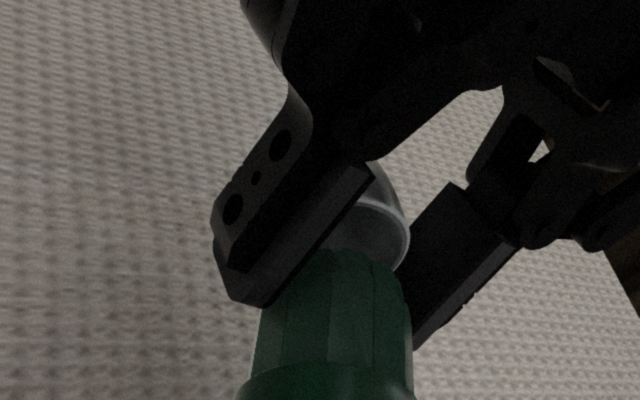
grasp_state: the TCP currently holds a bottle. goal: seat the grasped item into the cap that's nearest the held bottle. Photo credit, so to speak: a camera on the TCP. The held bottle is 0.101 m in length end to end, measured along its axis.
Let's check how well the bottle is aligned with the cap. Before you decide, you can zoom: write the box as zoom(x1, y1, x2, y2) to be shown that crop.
zoom(170, 90, 480, 400)
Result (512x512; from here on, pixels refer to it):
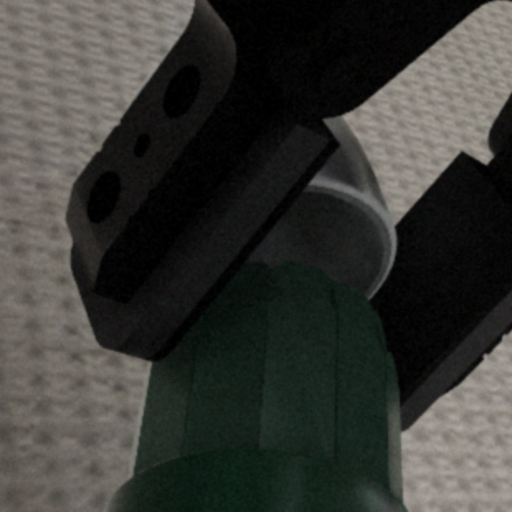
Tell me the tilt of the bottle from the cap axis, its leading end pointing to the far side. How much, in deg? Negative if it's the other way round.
9
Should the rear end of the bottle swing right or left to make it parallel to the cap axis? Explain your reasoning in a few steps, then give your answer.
Leading end at (274, 334)
20 mm back along its center line: (265, 458)
If it were straight, that would be at (308, 464)
The difference has a component of 39.3 px left
At about 8.08 px/mm, that's 39.3 / 8.08 = 4.9 mm
Its rear end leans asin(4.9 / 20) = 14° that way, so its leading end points right
Final answer: Right
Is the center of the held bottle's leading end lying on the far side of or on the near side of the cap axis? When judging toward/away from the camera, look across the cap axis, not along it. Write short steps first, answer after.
Leading end at (274, 334), cap at (262, 274)
Gap along the axis ≈ 7.7 mm
Pushed straight in, it lands at (262, 289)
Its miss has a component of 14.1 px to the far side
Scale that way ≈ 4.25 px/mm
Offset = 14.1 / 4.25 = 3.3 mm
Final answer: Far side
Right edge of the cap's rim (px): (383, 243)
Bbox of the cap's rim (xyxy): [138, 190, 382, 347]
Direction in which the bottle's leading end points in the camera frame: [0.07, -0.67, 0.74]
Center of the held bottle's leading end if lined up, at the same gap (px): (274, 319)
